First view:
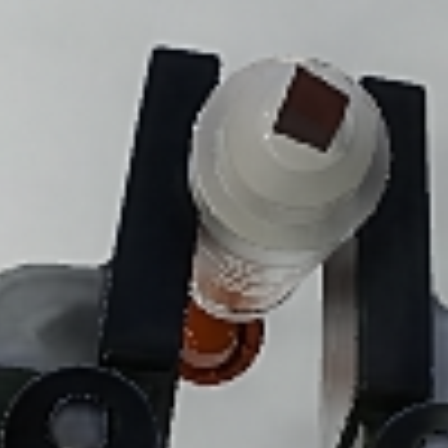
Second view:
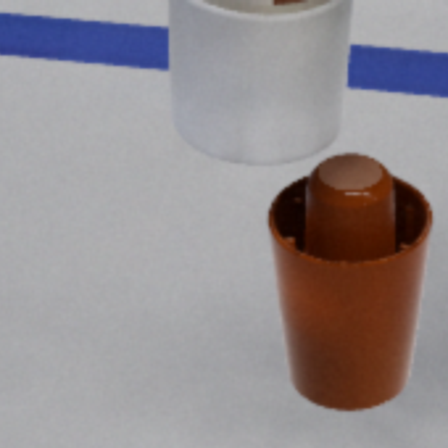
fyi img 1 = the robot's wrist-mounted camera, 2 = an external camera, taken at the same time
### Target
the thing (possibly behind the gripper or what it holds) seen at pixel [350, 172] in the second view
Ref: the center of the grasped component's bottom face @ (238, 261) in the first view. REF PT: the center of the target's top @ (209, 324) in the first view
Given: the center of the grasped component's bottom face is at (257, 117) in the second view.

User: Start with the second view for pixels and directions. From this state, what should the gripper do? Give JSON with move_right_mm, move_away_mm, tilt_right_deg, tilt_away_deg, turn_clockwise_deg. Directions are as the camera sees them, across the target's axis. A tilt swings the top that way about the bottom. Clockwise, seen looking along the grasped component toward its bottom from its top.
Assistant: {"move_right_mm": 9.6, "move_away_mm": -1.9, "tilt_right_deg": -4, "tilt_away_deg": 0, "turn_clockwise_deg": 0}
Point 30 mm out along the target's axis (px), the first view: (220, 297)
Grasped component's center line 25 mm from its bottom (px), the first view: (248, 243)
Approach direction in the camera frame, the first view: [-0.15, 0.35, 0.92]
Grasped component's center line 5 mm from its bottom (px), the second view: (258, 74)
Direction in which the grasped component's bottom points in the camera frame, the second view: [-0.06, 0.68, 0.73]
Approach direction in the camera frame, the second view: [0.01, 0.68, 0.73]
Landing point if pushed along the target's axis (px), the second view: (259, 163)
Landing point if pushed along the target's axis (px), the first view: (236, 267)
